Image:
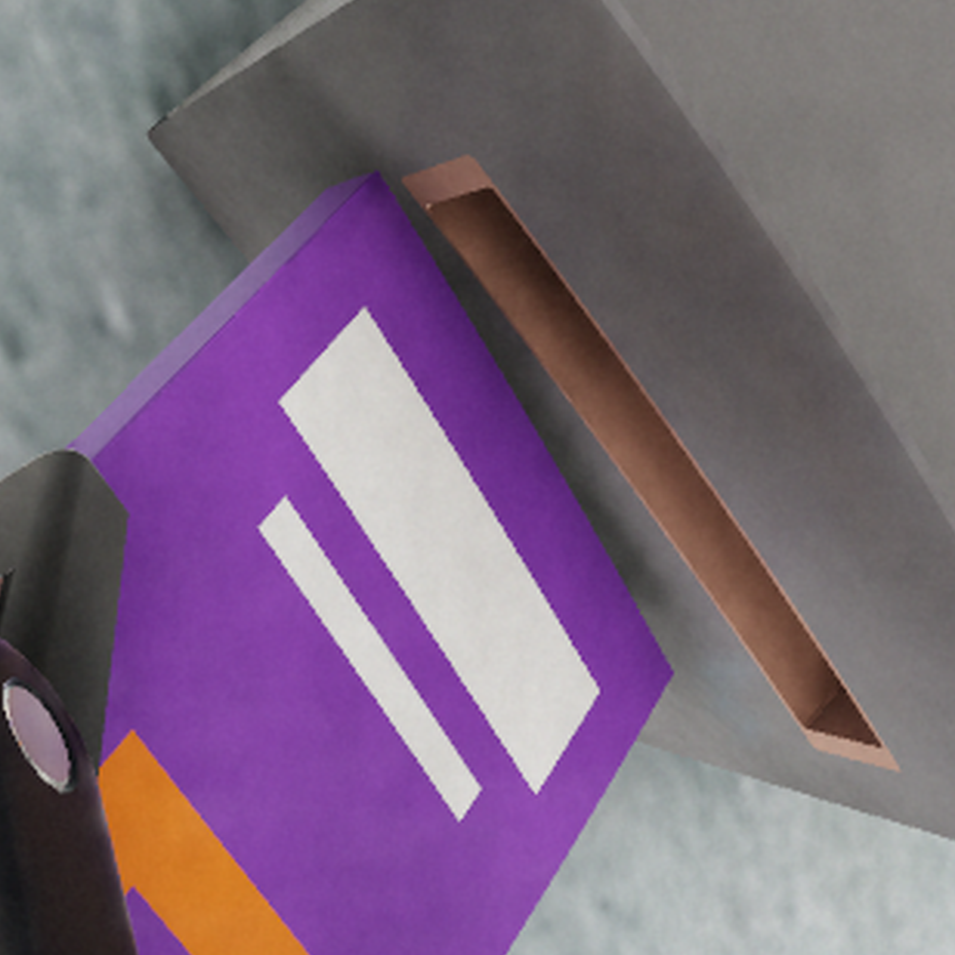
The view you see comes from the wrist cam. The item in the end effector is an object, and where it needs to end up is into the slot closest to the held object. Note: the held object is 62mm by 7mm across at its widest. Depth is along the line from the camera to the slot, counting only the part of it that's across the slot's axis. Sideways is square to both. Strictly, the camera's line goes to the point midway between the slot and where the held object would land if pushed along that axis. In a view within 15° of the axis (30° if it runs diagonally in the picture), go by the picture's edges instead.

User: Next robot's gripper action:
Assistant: Tilt the object's tail end 7.4° toward the top of the picture and 20.3° away from the viewer, pivoting on its leading end. Roll it 7.4° anticlockwise, as seen from its tail end. Shift the object 13.7 mm toward the bottom of the picture and 9.4 mm toward the viewer. Then slide it straight in.

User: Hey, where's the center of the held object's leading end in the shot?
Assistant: [515, 443]

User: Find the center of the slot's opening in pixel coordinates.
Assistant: [671, 487]

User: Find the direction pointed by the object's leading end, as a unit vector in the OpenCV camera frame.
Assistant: [0.58, -0.62, 0.53]

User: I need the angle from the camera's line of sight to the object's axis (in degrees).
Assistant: 48.6

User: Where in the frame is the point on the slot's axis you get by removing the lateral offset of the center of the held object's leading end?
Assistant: [643, 517]

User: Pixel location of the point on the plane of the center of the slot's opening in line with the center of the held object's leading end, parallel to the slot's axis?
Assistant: [543, 415]
